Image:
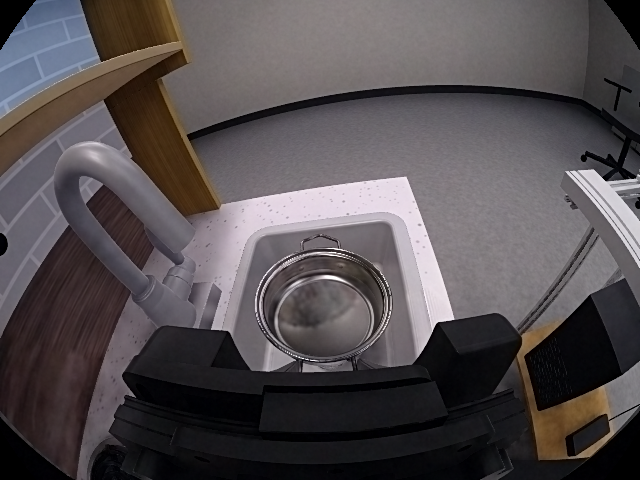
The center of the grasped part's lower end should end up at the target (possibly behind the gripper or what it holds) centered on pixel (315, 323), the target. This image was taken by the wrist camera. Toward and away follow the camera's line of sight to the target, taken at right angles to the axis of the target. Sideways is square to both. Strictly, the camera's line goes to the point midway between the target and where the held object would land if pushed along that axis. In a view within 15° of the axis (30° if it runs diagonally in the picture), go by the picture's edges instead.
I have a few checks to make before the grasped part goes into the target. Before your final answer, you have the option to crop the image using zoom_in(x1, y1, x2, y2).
zoom_in(140, 100, 520, 480)
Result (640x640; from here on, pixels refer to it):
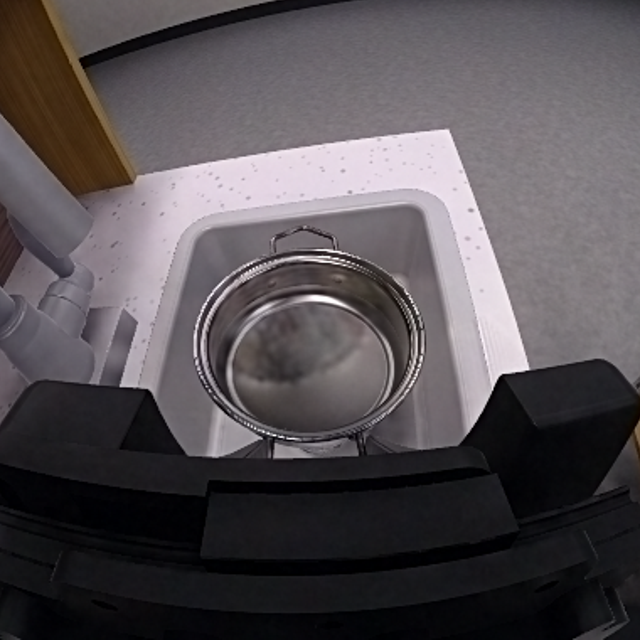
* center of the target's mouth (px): (295, 375)
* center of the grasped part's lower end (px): (309, 365)
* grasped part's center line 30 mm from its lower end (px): (308, 330)
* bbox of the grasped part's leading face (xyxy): [224, 299, 395, 445]
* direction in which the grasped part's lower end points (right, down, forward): [0.03, 0.73, 0.68]
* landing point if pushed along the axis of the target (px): (313, 373)
